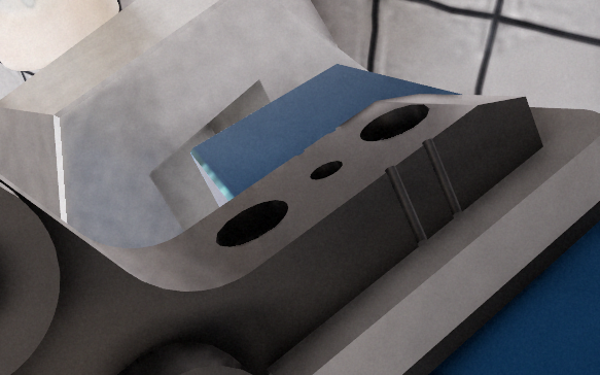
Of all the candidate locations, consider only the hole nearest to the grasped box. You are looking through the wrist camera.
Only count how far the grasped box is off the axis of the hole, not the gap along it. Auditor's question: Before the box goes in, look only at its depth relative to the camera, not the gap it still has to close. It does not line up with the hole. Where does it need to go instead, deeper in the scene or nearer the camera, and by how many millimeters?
Deeper in the scene, 2 mm
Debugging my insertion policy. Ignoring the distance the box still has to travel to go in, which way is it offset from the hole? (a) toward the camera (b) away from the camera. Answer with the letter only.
a
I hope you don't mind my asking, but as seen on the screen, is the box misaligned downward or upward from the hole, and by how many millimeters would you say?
Upward, 4 mm
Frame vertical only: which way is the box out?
Toward the top
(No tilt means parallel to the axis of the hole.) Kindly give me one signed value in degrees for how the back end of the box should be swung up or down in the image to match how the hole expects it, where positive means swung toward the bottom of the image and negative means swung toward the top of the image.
-12.2°
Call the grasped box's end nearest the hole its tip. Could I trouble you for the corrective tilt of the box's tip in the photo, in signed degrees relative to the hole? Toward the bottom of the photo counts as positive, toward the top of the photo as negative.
+12.2°
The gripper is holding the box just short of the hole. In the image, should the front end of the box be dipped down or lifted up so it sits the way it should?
down
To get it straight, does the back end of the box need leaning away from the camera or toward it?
Away from the camera
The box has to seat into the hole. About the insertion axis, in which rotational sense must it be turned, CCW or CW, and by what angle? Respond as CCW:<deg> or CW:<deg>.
CCW:3.1
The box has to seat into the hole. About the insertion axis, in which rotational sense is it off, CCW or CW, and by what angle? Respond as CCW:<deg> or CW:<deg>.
CW:3.1
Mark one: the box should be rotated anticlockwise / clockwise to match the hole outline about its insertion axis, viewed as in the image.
anticlockwise
